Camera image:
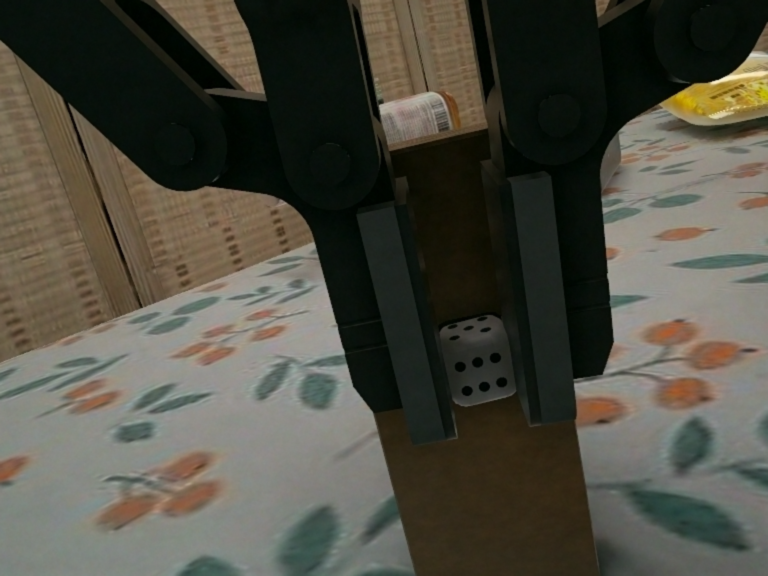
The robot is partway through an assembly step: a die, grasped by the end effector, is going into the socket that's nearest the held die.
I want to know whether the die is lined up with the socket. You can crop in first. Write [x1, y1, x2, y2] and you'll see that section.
[350, 190, 590, 430]
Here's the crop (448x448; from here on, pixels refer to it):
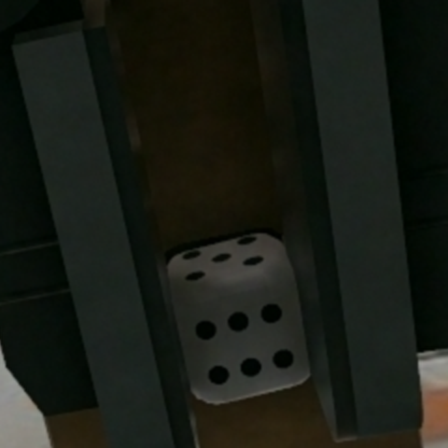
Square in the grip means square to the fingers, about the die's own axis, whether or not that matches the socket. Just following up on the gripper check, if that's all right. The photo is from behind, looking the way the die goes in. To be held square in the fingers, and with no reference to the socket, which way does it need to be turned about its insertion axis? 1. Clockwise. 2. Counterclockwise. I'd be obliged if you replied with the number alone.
1
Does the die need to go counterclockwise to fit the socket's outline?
No
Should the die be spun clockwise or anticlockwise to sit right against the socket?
clockwise
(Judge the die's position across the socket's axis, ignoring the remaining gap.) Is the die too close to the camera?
Yes.
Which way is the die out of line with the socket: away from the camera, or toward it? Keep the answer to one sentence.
It is out of line toward the camera.
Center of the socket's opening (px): (230, 297)
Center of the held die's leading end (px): (231, 291)
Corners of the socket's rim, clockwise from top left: (151, 250), (285, 221), (308, 344), (178, 370)
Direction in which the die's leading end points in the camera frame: [0.04, -0.30, 0.95]
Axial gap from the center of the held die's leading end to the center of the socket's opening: 10.0 mm
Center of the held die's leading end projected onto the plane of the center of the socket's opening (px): (220, 256)
